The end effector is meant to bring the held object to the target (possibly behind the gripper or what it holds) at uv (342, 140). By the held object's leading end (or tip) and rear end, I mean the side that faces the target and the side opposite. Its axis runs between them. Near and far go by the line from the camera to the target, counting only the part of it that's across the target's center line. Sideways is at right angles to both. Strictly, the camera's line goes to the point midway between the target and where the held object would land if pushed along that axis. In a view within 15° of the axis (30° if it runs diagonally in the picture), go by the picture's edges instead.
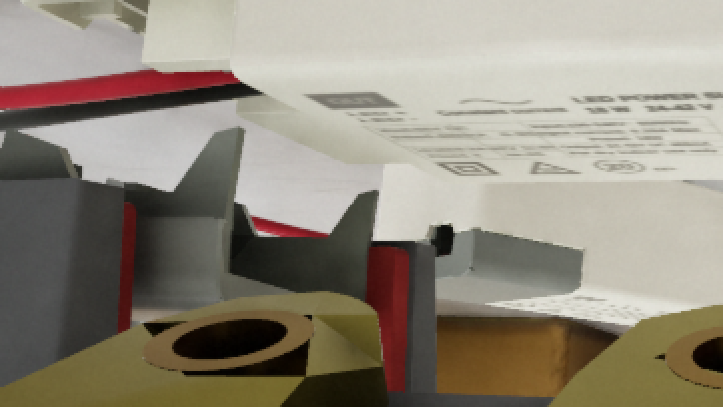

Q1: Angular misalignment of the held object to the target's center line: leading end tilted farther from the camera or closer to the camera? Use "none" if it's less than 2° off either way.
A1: closer
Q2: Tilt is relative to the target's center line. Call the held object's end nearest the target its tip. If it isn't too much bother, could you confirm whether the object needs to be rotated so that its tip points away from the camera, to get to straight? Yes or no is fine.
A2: Yes
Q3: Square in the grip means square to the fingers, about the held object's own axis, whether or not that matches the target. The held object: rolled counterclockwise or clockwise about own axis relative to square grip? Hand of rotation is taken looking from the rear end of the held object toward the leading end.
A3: clockwise
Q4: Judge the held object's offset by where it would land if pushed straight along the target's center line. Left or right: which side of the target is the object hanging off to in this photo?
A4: left
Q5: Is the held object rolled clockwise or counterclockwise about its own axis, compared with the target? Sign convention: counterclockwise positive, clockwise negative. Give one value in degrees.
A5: -12
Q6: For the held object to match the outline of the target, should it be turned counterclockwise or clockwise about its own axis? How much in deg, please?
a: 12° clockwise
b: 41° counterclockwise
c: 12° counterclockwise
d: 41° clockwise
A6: c
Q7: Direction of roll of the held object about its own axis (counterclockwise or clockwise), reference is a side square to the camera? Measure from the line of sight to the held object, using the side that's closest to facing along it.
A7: counterclockwise
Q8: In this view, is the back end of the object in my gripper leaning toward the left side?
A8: No
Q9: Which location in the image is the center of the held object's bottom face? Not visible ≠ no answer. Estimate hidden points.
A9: (219, 160)
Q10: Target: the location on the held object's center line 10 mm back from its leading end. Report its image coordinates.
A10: (213, 252)
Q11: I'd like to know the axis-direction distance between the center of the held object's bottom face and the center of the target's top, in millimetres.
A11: 3.6
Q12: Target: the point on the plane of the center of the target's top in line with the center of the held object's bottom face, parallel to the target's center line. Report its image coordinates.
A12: (223, 128)
